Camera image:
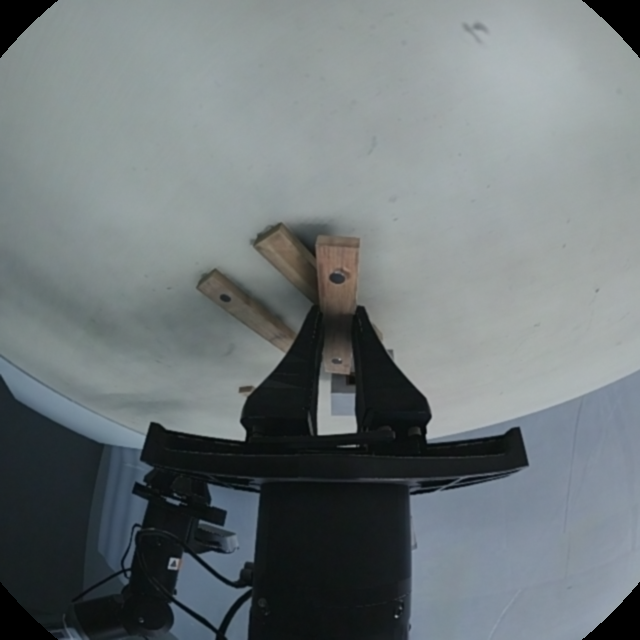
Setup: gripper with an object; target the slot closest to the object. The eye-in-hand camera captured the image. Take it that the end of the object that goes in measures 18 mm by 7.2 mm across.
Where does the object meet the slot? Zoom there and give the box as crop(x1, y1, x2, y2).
crop(290, 290, 400, 400)
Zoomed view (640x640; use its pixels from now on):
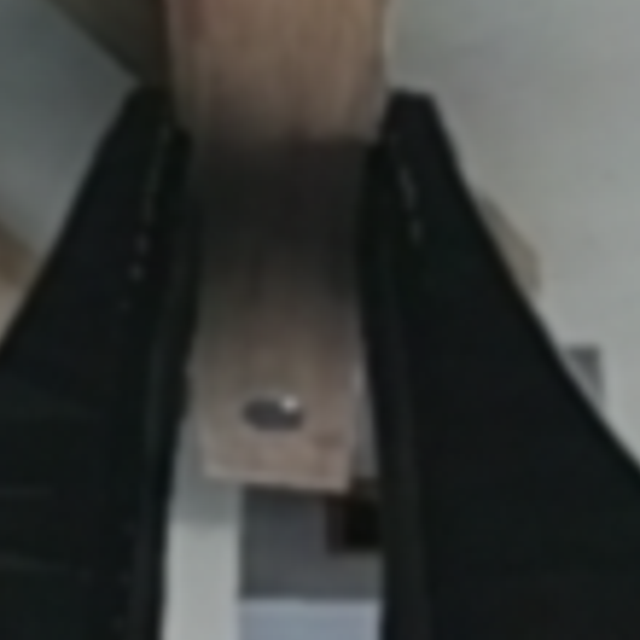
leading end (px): (276, 458)
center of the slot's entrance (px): (422, 516)
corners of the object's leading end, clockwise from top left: (208, 424), (352, 440), (346, 493), (199, 476)
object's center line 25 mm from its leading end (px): (276, 351)
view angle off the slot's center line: 26 degrees
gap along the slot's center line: 7 mm
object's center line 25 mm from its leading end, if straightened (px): (278, 352)
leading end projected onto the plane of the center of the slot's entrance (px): (276, 483)
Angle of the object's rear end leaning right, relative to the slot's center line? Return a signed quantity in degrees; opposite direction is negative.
0
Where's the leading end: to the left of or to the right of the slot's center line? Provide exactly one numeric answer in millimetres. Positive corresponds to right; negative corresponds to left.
-18
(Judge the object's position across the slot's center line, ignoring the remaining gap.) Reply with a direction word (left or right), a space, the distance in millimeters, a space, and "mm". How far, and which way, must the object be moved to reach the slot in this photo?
right 18 mm
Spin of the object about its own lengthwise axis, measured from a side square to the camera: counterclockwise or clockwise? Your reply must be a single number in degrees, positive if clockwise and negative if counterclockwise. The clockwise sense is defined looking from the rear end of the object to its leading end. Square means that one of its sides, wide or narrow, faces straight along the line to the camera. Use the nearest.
7
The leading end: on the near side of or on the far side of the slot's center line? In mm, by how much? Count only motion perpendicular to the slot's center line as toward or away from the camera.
2 mm to the far side
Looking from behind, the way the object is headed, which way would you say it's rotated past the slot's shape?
Clockwise.
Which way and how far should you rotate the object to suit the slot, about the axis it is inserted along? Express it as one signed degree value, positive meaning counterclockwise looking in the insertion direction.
+7°
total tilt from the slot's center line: 0 degrees
